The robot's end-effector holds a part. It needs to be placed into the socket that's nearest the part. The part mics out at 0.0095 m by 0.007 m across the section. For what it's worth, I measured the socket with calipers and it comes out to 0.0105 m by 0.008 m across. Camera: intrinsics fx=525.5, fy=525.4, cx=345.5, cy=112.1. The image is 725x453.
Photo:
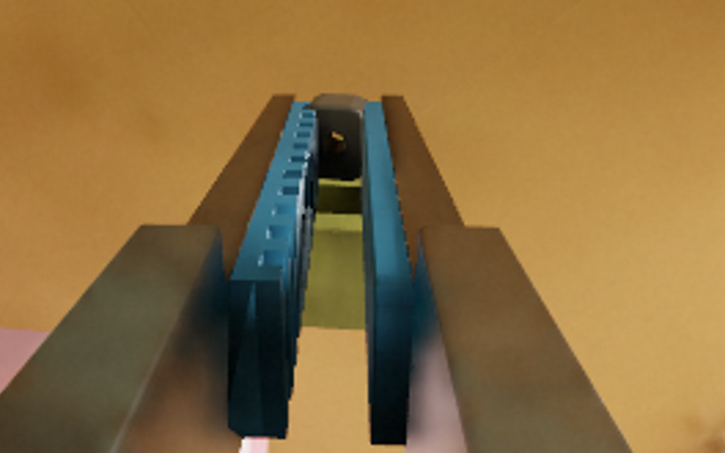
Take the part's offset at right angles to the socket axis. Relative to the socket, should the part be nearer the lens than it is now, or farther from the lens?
Farther
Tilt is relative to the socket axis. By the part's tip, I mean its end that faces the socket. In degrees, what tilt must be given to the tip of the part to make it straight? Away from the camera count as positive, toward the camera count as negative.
+12.9°
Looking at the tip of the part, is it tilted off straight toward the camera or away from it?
Toward
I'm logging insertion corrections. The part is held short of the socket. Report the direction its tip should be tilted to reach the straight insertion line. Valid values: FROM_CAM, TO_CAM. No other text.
FROM_CAM
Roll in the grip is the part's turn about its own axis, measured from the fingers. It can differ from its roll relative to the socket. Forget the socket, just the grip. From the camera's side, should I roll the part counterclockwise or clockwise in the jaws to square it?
counterclockwise
